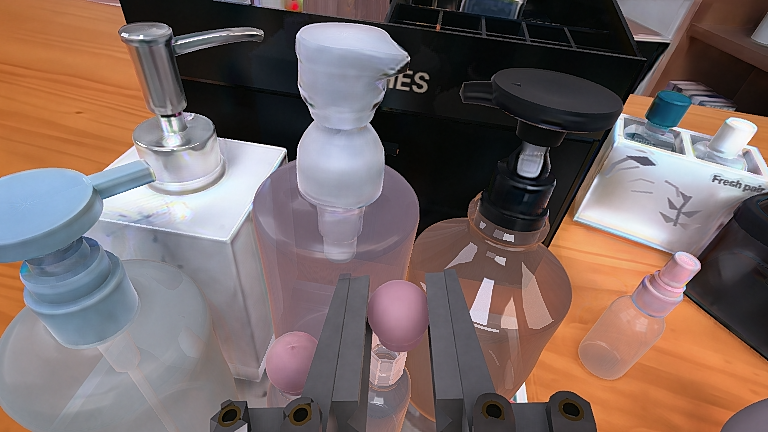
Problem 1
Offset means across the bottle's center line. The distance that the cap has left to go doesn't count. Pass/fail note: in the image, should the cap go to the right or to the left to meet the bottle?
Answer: To the left

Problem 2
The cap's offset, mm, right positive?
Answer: 5 mm

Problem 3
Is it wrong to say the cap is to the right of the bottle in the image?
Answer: No

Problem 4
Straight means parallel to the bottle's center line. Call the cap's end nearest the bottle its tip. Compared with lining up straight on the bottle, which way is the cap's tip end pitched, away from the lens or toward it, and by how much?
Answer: Toward the lens, 4°

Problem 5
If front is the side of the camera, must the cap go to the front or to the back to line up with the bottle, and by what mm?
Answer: To the front, 1 mm.

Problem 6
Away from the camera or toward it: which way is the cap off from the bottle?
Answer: away

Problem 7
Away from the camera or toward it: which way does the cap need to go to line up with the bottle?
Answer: toward

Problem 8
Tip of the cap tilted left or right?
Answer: Right
